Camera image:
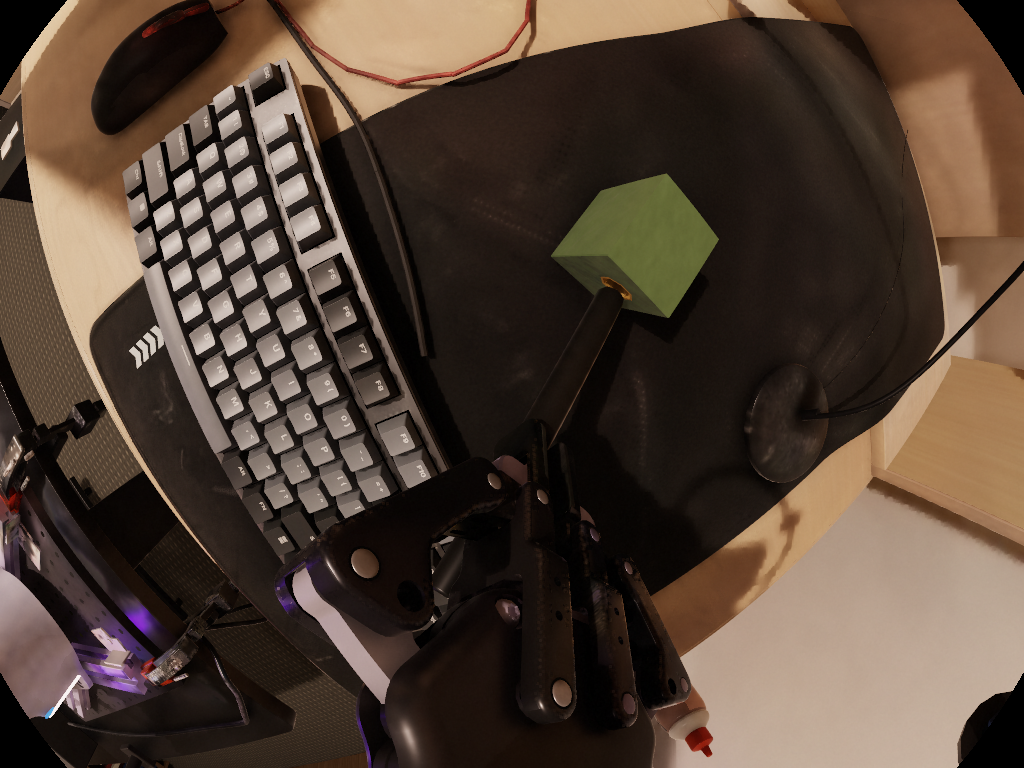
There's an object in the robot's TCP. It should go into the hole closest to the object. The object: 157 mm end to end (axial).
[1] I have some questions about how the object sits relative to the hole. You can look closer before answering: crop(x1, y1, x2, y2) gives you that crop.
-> crop(550, 250, 670, 370)
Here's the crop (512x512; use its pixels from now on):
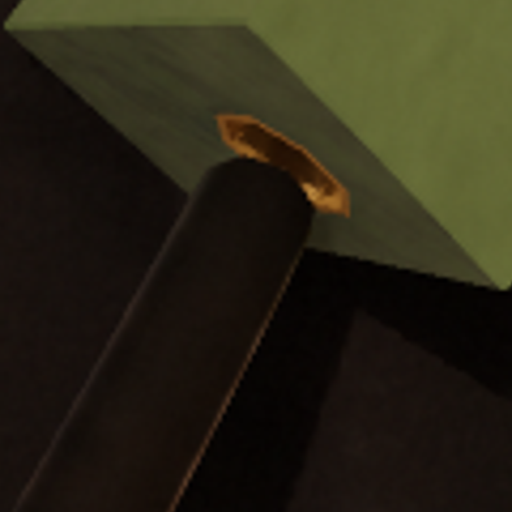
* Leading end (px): [262, 195]
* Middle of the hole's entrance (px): [283, 164]
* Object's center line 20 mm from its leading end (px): [200, 312]
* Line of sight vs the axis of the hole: 73°
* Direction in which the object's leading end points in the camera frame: [0.48, -0.78, 0.39]
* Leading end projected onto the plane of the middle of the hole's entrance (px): [279, 171]
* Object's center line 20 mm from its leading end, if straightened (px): [168, 327]
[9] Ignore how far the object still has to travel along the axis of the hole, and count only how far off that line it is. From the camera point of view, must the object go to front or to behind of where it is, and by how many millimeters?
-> To front, 3.1 mm
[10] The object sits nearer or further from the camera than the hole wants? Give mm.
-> Further, 3.1 mm.
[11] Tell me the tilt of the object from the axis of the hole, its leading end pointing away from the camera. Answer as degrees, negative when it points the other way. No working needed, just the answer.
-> +26
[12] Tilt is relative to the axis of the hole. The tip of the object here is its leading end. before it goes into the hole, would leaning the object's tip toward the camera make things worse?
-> no
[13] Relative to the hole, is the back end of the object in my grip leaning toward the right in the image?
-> Yes
